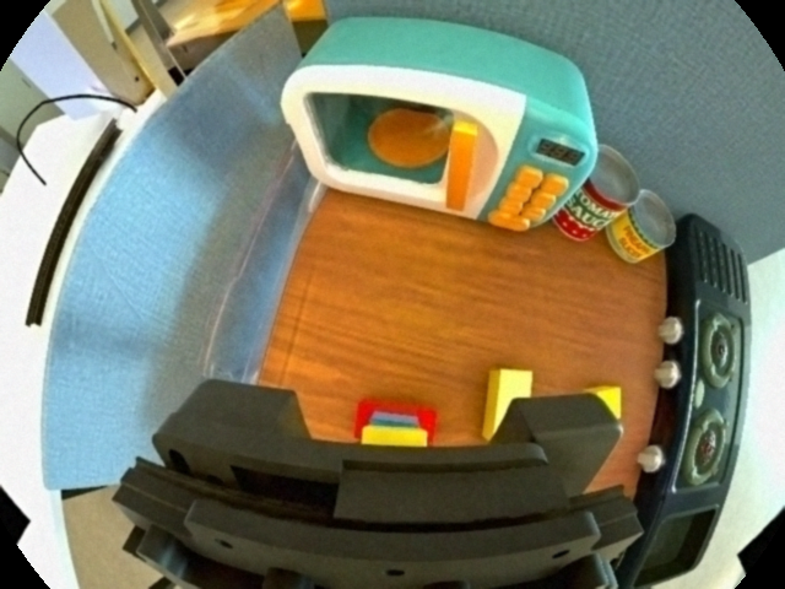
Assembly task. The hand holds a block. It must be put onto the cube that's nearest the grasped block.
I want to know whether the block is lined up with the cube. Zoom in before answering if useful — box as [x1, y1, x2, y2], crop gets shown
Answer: [340, 360, 470, 490]
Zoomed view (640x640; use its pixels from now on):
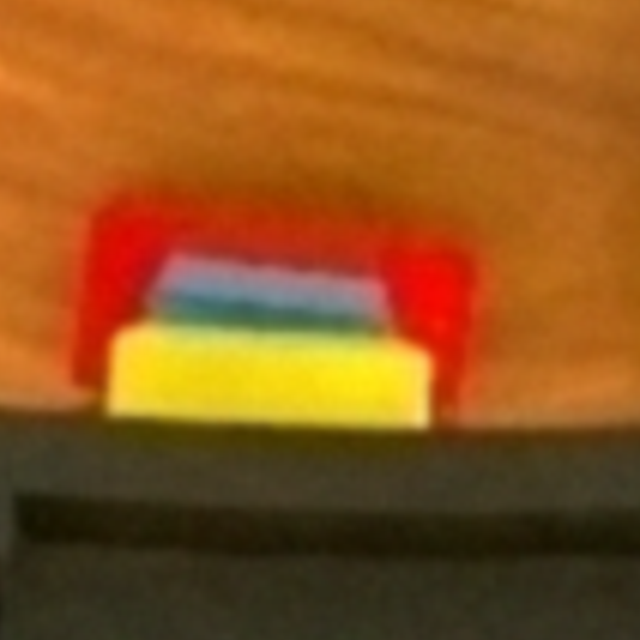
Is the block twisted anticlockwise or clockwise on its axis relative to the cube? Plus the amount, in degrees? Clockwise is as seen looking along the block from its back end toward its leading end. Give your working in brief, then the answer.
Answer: Across its leading end, its midline runs from x=123, y=445 to x=398, y=461
Matched to the cube, that would run from x=124, y=436 to x=397, y=471
So it's rolled about 4° anticlockwise
So: Anticlockwise, 4°
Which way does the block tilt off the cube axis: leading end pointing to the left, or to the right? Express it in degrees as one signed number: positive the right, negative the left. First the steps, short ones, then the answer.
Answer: Leading end at x=260, y=455
10 mm back along its center line: x=261, y=466
If it were straight, that would be at x=259, y=481
The difference has a component of 1.2 px to the right
At about 9.52 px/mm, that's 1.2 / 9.52 = 0.1 mm
Its back end leans asin(0.1 / 10) = 1° that way, so its leading end points to the left
So: -1
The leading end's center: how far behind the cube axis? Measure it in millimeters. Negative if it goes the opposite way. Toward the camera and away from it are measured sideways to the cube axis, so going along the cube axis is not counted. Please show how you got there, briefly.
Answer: Leading end at x=260, y=455, cube at x=254, y=421
Gap along the axis ≈ 8.7 mm
Pushed straight on, it lands at x=261, y=435
Its miss has a component of 13.8 px away from the viewer
Scale that way ≈ 7.94 px/mm
Offset = 13.8 / 7.94 = 1.7 mm
So: 1.7
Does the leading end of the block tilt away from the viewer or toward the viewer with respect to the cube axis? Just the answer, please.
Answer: Away
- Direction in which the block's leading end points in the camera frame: [-0.01, 0.38, 0.92]
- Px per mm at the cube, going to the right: 8.6
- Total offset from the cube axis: 2.0 mm
